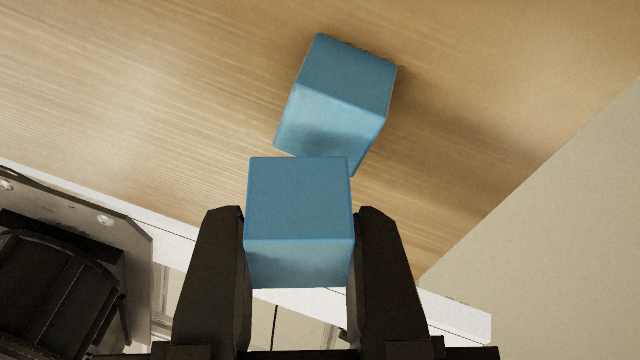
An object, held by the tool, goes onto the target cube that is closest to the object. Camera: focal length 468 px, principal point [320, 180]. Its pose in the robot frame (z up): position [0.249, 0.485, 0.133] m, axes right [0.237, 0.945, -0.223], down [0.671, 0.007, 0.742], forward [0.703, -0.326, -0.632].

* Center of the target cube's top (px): [324, 135]
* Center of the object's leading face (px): [299, 184]
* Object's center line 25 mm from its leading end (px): [299, 255]
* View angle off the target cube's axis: 45°
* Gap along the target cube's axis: 14.2 mm
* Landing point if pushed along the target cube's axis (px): [309, 152]
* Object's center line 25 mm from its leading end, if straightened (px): [276, 251]

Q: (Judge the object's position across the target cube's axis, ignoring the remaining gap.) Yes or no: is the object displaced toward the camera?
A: No

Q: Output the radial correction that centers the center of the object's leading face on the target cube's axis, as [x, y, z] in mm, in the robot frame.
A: [-7.5, 7.0, 0.0]

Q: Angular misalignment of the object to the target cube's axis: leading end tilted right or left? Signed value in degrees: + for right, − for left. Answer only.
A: -15

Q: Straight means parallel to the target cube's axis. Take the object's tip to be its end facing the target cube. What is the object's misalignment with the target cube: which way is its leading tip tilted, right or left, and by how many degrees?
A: Left, 15 degrees

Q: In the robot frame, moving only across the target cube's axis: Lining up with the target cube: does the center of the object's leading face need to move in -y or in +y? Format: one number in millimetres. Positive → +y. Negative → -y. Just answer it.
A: 7.0

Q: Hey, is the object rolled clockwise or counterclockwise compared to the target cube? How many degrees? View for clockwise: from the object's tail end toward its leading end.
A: Counterclockwise, 15°

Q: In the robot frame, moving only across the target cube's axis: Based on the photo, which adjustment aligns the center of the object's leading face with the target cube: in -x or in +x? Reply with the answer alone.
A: -x

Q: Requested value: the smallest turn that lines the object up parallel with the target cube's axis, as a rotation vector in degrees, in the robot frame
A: [14, -6, 0]
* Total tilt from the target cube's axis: 15°
